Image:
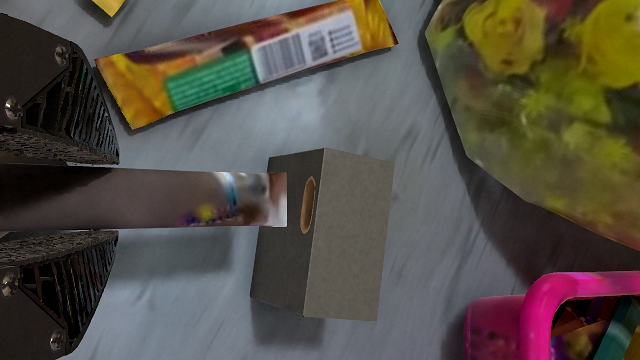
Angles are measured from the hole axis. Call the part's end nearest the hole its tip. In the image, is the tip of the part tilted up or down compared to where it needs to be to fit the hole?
up
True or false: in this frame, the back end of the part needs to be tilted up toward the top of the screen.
True
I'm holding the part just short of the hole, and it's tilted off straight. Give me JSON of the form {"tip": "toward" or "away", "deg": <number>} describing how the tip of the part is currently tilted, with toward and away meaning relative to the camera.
{"tip": "away", "deg": 10}
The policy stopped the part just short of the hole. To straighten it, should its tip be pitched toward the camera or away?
Its tip should be pitched toward the camera.
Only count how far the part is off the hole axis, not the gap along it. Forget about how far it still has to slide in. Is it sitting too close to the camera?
Yes
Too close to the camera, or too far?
Too close.
